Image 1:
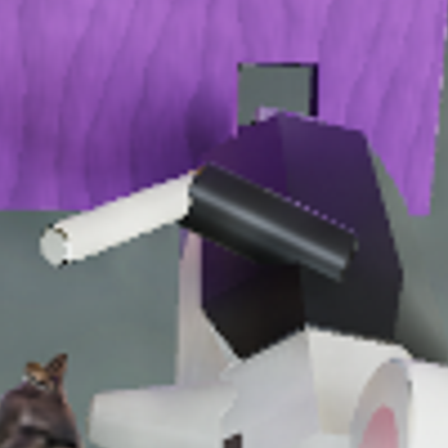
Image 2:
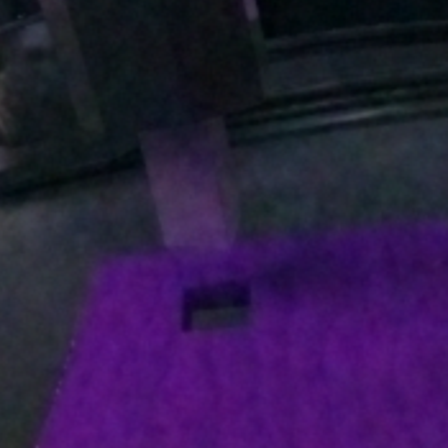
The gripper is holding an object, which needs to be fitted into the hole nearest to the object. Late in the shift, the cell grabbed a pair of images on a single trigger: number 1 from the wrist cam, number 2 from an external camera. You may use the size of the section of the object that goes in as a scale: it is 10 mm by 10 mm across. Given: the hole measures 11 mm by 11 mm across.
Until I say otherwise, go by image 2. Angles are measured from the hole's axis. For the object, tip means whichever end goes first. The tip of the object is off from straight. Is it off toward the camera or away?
toward
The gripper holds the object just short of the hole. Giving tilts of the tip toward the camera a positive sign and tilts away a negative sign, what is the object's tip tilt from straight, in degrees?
+4°
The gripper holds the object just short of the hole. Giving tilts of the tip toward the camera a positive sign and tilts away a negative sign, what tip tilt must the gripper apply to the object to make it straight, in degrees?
-4°
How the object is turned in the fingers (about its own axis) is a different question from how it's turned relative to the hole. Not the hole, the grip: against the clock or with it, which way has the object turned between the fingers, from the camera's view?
with
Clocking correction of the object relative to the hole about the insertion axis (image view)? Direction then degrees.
CCW 12 deg
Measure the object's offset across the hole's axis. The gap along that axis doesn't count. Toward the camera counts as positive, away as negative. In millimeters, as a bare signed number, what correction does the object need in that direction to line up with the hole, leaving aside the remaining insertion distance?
1.5
